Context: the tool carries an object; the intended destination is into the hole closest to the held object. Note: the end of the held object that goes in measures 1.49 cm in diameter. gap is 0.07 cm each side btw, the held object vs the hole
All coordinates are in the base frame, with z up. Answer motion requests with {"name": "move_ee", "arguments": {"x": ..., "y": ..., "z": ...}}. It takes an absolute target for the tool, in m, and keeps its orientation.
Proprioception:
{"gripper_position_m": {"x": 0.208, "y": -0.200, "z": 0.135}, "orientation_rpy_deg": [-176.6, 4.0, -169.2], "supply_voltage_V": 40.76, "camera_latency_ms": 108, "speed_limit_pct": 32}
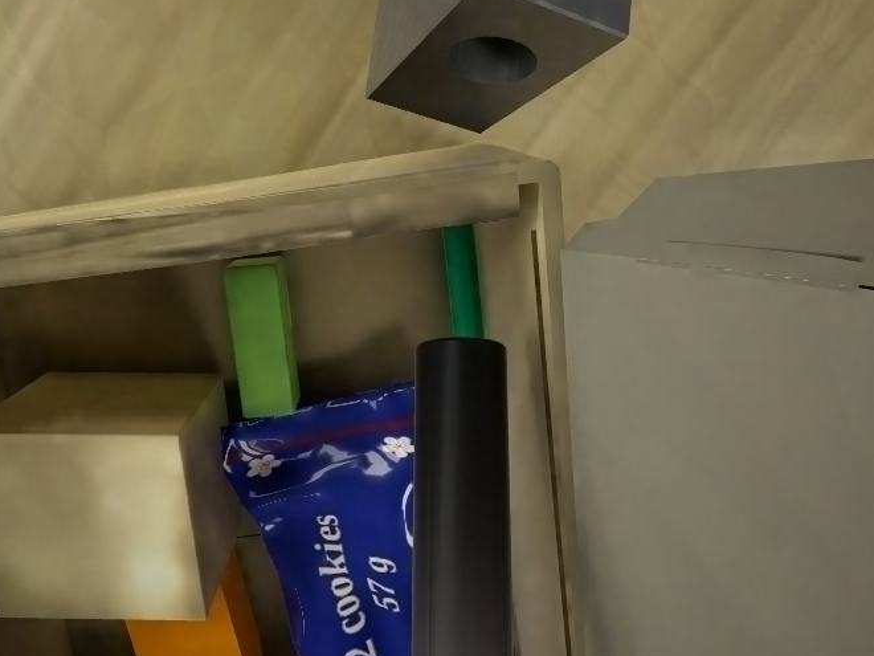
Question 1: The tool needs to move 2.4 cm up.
{"name": "move_ee", "arguments": {"x": 0.208, "y": -0.200, "z": 0.159}}
